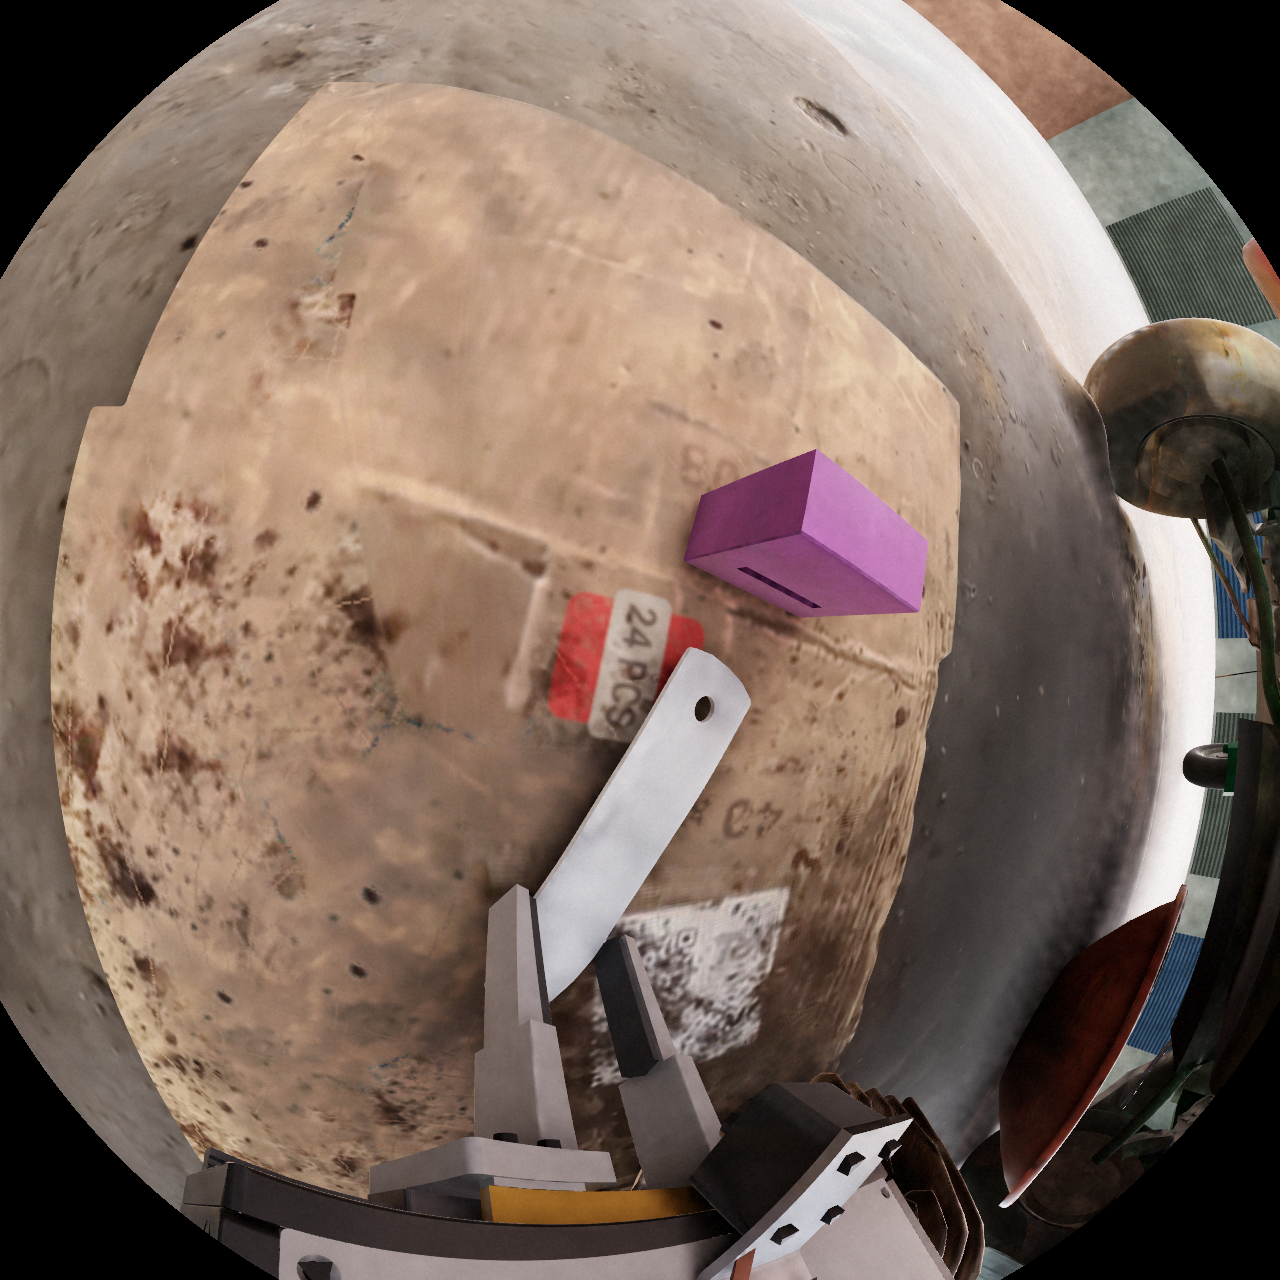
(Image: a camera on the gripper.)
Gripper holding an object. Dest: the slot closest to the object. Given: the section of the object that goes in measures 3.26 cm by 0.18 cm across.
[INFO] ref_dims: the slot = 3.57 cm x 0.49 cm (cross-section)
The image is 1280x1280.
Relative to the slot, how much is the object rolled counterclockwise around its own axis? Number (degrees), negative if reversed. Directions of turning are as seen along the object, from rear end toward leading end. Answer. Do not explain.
-8
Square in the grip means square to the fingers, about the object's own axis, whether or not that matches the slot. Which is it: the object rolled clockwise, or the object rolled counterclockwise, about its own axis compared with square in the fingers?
Clockwise
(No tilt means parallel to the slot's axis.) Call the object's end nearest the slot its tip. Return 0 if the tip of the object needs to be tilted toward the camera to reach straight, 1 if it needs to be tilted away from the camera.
0
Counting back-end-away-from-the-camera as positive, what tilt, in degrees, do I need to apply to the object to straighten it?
11 degrees
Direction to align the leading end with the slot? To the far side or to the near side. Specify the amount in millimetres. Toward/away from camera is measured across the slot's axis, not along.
Far side, 4.2 mm
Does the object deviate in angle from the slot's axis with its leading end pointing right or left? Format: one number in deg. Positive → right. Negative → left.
14
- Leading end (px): (727, 668)
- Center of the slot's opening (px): (781, 588)
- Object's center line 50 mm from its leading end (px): (642, 809)
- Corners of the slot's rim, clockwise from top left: (736, 568), (746, 566), (822, 607), (812, 608)
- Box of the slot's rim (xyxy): [736, 566, 822, 608]
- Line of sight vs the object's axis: 73°
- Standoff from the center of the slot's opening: 30.5 mm
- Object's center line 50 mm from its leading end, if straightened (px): (682, 823)
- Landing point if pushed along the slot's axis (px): (750, 577)
